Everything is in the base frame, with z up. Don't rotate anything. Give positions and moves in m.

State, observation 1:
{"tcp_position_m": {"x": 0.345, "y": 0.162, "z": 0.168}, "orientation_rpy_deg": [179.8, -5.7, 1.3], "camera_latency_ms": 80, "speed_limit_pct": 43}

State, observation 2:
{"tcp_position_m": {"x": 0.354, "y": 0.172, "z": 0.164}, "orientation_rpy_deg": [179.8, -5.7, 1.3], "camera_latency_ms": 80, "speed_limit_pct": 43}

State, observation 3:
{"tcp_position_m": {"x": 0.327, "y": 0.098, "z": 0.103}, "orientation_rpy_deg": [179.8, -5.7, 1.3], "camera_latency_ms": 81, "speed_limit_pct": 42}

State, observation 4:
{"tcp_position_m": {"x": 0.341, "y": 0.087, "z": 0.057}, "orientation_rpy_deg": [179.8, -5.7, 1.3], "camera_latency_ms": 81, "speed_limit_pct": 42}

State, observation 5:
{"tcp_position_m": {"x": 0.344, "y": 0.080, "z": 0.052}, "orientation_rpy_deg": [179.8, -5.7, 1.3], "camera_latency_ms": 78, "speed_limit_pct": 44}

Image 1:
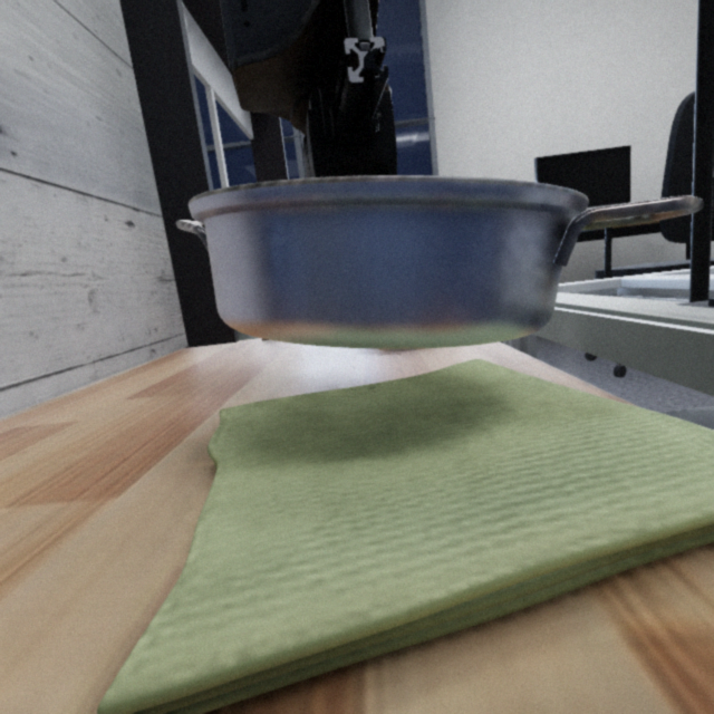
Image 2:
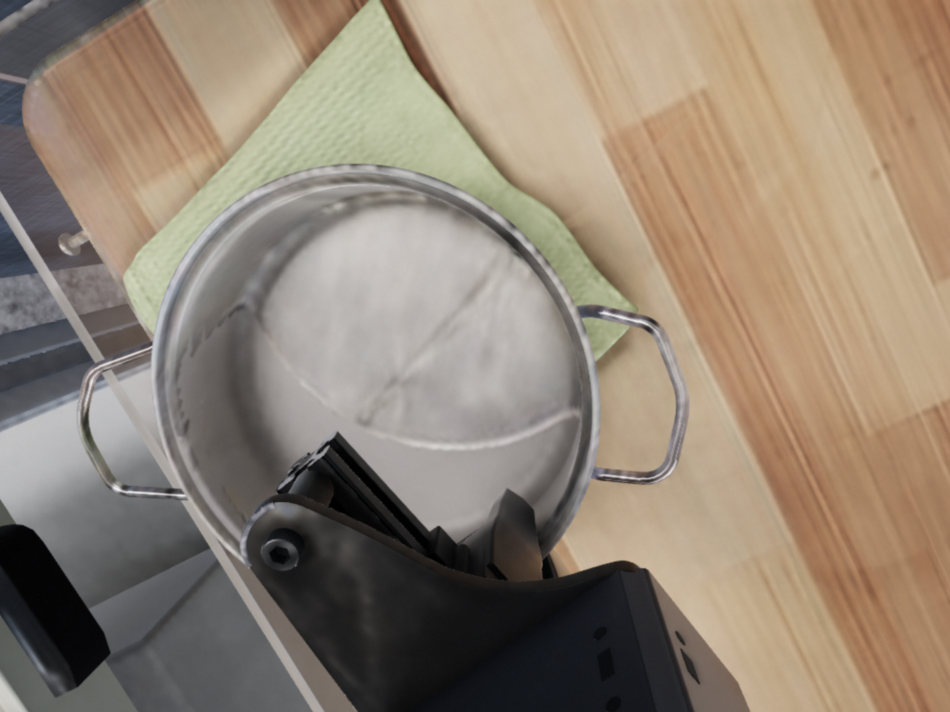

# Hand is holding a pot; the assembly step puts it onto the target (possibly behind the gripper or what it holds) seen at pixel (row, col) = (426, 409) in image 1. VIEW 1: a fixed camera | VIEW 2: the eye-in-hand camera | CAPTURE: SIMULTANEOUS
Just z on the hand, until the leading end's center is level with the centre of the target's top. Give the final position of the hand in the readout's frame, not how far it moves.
{"x": 0.344, "y": 0.080, "z": 0.027}

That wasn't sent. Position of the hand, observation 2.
{"x": 0.354, "y": 0.172, "z": 0.164}
